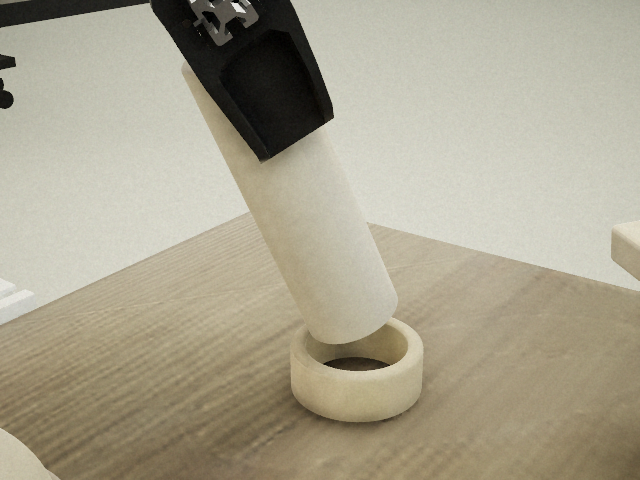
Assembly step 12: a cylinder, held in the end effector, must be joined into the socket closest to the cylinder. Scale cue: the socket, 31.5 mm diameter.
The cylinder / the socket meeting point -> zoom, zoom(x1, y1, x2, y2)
zoom(180, 100, 560, 480)
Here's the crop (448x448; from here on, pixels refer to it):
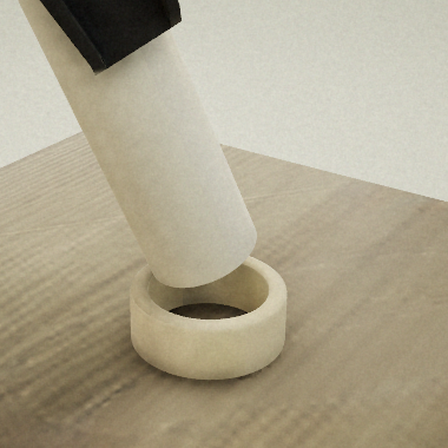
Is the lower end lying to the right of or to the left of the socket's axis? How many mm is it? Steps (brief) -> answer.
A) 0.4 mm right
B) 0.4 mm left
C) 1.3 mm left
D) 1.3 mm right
Lower end at x=203, y=250, socket at x=208, y=284
Gap along the axis ≈ 8.6 mm
Pushed straight in, it lands at x=203, y=279
Its miss has a component of 5.0 px left
Scale that way ≈ 3.76 px/mm
Offset = 5.0 / 3.76 = 1.3 mm
Answer: C
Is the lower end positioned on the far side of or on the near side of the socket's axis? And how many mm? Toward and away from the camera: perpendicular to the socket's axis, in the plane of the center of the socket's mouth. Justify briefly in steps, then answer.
Lower end at x=203, y=250, socket at x=208, y=284
Gap along the axis ≈ 8.6 mm
Pushed straight in, it lands at x=203, y=279
Its miss has a component of 5.7 px to the far side
Scale that way ≈ 1.91 px/mm
Offset = 5.7 / 1.91 = 3.0 mm
Answer: 3.0 mm to the far side
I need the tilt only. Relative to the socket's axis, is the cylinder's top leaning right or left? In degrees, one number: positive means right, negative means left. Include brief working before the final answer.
Lower end at x=203, y=250
50 mm back along its center line: x=132, y=91
If it were straight, that would be at x=206, y=70
The difference has a component of 72.7 px left
At about 4.13 px/mm, that's 72.7 / 4.13 = 17.6 mm
Its top leans asin(17.6 / 50) = 21° that way, so its lower end points right
Answer: -21
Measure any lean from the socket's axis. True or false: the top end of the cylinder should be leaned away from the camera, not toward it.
True
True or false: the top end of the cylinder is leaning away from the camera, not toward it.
False
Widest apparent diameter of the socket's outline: 123 px
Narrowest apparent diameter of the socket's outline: 62 px
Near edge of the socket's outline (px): x=208, y=318
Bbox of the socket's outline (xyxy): [146, 255, 269, 317]
